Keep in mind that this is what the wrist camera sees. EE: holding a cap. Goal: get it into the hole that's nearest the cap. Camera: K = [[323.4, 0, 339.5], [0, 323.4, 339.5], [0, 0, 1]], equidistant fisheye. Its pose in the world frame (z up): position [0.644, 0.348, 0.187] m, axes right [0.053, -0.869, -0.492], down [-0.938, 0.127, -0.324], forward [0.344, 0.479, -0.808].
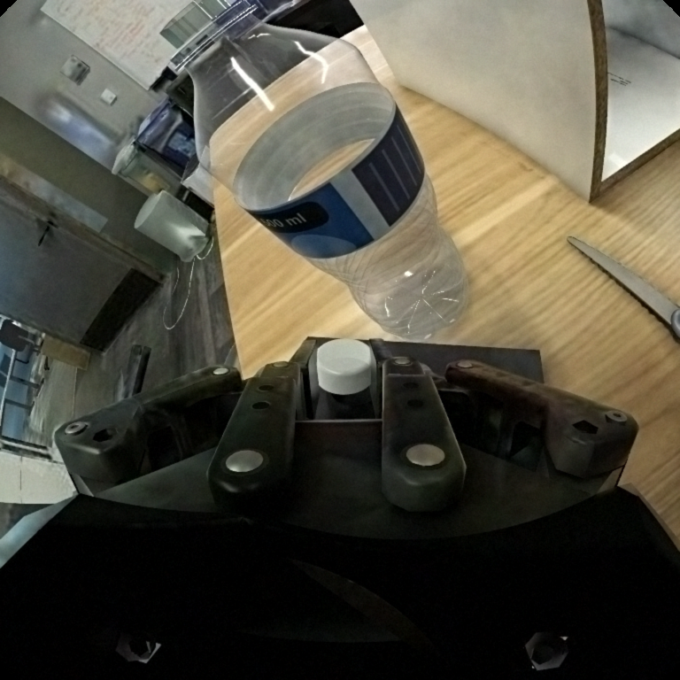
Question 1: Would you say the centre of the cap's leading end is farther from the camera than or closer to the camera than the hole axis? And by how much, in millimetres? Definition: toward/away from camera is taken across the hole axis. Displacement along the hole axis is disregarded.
closer, 7.4 mm

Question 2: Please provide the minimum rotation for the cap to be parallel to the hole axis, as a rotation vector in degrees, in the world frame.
[-8, -4, 5]

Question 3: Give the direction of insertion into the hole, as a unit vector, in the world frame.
[-0.56, 0.18, -0.81]

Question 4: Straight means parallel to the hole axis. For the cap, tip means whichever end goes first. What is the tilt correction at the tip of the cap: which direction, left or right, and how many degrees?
Right, 10°

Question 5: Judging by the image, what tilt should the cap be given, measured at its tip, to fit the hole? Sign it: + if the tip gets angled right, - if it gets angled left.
10°

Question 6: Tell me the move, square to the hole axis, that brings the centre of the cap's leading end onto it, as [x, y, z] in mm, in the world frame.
[7.0, -0.4, -4.9]

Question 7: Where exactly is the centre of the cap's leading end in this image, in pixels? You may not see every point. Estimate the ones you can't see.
(344, 374)

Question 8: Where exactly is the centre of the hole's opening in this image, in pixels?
(357, 385)

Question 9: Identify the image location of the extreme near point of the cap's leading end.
(349, 394)

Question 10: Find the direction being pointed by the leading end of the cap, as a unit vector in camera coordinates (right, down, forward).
[0.04, 0.83, 0.55]

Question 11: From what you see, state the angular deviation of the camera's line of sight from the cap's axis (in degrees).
50°

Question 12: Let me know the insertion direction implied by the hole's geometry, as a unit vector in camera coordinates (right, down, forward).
[0.21, 0.81, 0.55]

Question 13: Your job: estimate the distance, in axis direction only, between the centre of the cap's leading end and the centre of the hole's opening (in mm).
14.5 mm

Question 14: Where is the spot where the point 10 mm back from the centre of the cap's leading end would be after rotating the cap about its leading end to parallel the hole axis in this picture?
(339, 356)

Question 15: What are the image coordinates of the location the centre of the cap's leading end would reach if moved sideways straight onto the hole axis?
(351, 362)
